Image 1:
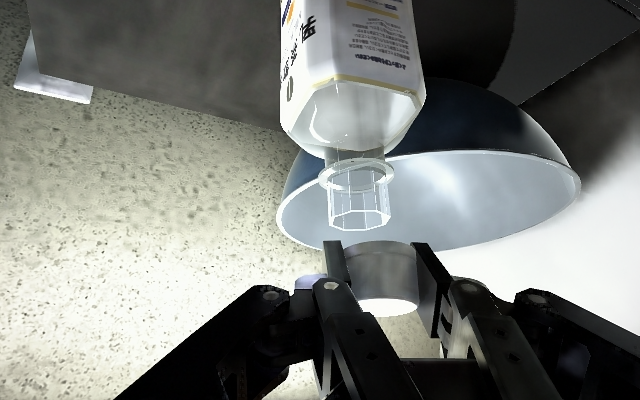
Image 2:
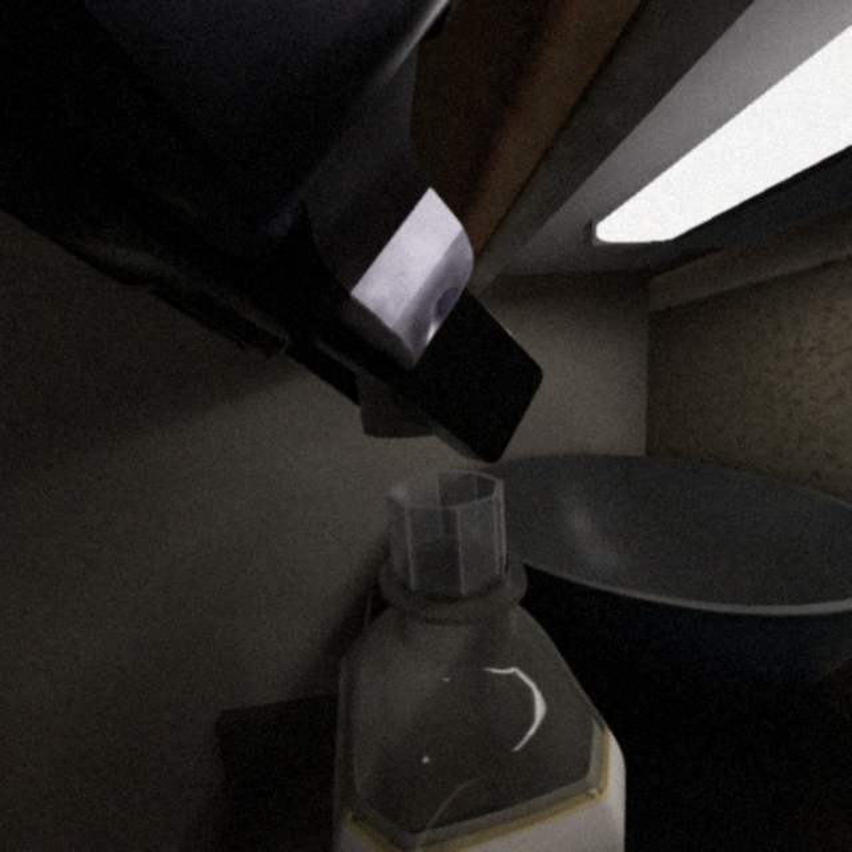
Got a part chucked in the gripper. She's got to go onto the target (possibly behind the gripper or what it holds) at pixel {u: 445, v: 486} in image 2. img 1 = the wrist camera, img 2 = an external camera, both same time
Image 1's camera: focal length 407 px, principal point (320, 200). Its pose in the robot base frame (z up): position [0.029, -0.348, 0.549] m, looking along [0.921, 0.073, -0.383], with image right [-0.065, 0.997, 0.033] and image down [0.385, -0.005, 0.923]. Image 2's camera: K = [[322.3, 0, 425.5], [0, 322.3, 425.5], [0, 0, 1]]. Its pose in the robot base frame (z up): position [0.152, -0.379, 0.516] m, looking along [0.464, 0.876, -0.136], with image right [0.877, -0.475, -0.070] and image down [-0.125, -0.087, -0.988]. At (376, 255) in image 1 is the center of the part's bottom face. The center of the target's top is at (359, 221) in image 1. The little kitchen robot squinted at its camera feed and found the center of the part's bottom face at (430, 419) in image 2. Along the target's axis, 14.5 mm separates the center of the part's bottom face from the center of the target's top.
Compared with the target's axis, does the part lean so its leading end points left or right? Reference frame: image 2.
right
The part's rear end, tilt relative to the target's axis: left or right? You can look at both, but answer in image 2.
left
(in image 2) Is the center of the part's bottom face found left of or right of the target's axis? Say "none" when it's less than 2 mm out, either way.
left
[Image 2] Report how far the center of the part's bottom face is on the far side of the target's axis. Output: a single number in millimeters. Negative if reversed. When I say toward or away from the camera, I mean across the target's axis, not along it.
5.8
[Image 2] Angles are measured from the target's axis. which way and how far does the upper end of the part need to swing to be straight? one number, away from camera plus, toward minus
+5.3°
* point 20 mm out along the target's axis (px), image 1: (362, 268)
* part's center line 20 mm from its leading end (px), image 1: (379, 304)
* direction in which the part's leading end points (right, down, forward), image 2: [0.15, 0.96, 0.22]
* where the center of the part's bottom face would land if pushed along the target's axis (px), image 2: (434, 479)
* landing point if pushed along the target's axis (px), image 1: (373, 221)
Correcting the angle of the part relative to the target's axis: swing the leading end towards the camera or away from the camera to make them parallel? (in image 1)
towards
